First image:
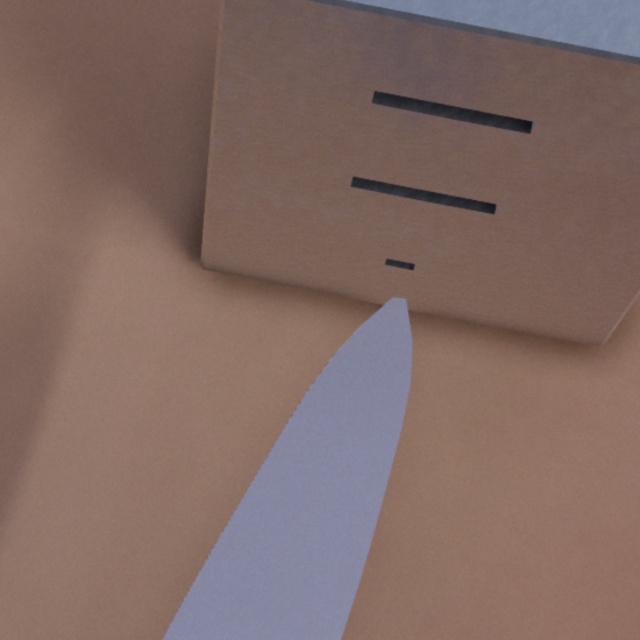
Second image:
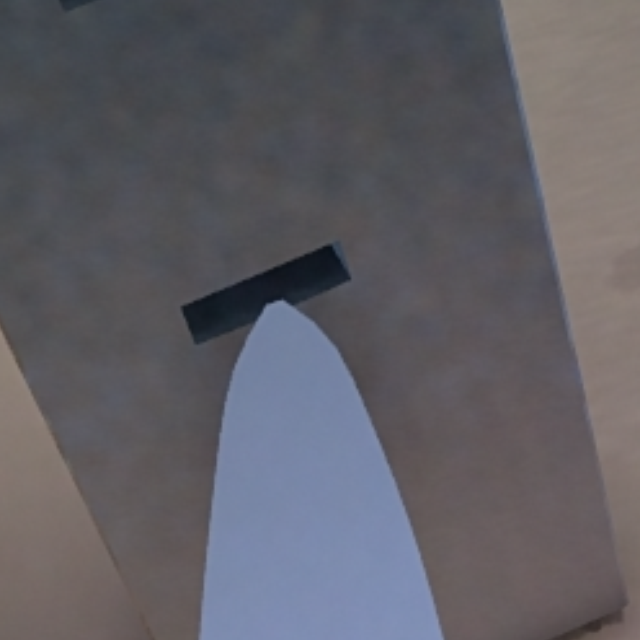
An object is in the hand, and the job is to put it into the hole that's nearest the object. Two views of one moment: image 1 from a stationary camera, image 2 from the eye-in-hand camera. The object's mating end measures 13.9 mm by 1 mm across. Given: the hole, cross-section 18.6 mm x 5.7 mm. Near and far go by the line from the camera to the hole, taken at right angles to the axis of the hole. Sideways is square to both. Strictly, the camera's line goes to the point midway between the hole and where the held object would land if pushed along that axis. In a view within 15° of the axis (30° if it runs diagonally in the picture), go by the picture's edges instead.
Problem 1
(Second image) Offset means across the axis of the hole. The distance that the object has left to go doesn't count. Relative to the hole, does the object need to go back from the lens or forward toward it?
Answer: Back from the lens, 10.0 mm.
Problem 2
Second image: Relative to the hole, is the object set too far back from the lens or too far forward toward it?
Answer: Too far forward toward the lens, 10.0 mm.
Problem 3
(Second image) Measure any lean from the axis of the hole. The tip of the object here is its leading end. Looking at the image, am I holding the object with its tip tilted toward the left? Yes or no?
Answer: No
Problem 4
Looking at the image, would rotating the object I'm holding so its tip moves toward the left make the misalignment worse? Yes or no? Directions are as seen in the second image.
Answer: No
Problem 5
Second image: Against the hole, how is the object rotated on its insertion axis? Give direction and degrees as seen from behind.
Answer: Clockwise 9°
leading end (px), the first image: x=401, y=297
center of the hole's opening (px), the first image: x=424, y=195
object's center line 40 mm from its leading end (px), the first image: x=275, y=595
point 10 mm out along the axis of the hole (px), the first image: x=409, y=271
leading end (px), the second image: x=277, y=304
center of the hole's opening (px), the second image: x=267, y=294
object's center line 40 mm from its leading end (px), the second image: x=313, y=573
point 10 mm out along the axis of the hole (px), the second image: x=294, y=345
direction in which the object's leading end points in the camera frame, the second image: [-0.10, -0.68, 0.72]
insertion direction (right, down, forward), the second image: [-0.31, -0.65, 0.69]
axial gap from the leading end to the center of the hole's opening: 0.0156 m
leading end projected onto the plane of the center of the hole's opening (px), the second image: x=234, y=223
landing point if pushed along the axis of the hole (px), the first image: x=423, y=176
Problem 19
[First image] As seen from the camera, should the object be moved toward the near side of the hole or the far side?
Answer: far
